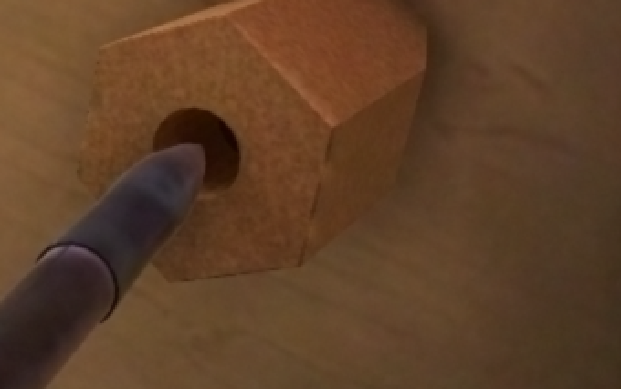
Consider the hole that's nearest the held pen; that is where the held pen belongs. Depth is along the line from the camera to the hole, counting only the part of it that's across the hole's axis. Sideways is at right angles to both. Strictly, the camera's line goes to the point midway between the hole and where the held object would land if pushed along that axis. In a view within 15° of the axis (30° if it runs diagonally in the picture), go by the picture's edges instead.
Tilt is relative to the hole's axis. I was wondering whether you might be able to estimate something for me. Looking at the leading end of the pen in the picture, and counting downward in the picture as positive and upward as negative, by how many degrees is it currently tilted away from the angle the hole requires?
-7°
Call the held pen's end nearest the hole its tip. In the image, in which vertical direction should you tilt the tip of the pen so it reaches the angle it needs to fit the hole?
Down
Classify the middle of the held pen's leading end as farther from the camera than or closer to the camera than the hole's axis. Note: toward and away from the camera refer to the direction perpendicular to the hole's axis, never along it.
Closer
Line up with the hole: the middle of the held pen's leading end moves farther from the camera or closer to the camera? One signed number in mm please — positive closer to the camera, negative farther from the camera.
-2
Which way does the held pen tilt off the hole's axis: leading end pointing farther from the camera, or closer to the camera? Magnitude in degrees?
Farther, 7°
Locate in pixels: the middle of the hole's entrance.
(195, 153)
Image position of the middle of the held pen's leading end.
(198, 149)
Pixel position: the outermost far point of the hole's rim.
(159, 173)
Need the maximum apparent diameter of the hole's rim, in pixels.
95 px
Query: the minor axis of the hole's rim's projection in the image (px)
83 px
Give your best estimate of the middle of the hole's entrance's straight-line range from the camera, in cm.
18.8 cm
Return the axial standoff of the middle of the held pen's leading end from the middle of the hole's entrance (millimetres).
2 mm
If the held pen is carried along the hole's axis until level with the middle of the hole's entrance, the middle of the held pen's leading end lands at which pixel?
(206, 145)
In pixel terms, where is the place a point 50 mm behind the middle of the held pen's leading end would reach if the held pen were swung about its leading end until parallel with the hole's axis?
(3, 256)
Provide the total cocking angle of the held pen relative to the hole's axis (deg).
10°
